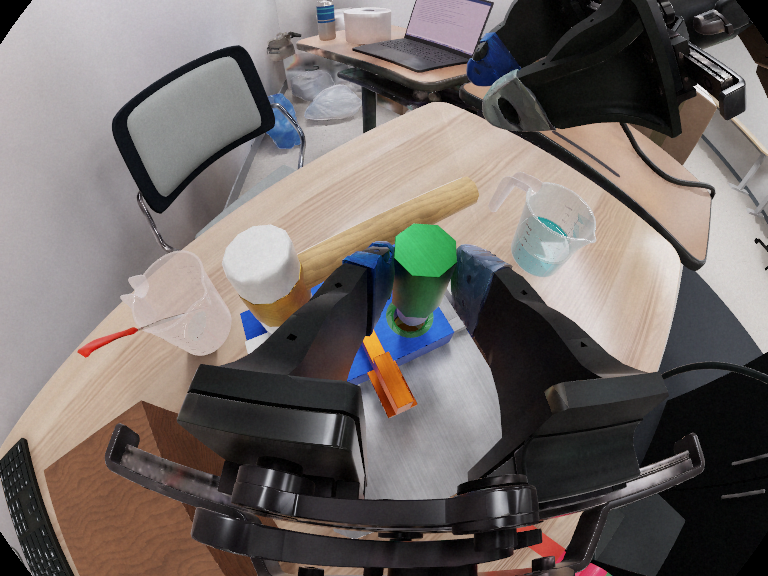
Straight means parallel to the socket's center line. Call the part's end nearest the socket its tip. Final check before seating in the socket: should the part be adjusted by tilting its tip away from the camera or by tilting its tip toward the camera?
It should be adjusted by tilting its tip 6° toward the camera.

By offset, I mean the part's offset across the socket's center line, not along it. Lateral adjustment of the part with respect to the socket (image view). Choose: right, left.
Left

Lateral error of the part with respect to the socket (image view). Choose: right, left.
Right

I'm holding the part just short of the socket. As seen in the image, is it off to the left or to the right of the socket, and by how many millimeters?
To the right, 1.1 mm

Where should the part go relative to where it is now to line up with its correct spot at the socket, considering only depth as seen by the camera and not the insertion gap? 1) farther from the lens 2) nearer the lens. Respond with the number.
1

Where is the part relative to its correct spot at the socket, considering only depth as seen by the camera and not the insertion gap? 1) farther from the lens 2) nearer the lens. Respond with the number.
2

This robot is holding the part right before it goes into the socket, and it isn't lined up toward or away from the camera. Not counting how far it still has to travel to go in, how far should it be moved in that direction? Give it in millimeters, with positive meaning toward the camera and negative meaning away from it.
-3.1 mm
